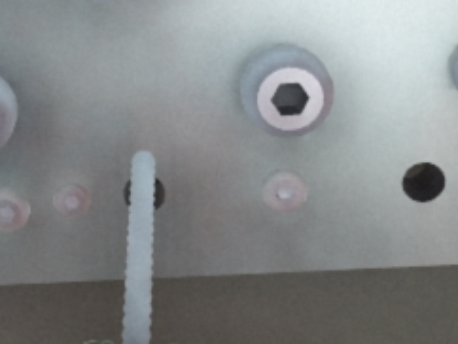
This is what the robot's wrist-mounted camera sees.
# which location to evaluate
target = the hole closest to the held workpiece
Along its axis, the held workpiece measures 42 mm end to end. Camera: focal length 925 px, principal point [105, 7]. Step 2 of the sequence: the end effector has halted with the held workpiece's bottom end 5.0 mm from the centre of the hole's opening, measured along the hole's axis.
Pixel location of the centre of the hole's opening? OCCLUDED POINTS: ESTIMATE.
[144, 193]
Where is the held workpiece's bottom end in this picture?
[143, 158]
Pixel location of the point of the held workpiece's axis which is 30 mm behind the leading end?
[136, 331]
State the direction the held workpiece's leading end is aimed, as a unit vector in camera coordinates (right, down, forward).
[0.06, -0.51, 0.86]
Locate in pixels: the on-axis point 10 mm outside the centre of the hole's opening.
[143, 224]
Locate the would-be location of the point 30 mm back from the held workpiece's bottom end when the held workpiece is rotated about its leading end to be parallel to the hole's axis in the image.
[141, 262]
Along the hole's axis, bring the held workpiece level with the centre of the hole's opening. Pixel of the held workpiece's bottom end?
[143, 145]
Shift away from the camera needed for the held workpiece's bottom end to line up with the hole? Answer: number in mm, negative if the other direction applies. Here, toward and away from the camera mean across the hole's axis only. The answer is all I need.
7.7
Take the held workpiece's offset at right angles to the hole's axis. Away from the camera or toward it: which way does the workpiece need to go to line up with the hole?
away
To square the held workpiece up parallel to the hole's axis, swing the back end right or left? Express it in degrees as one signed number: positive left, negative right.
-1
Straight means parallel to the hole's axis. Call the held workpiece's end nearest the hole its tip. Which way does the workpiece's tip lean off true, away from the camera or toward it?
Toward
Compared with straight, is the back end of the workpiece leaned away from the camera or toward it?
Away from the camera
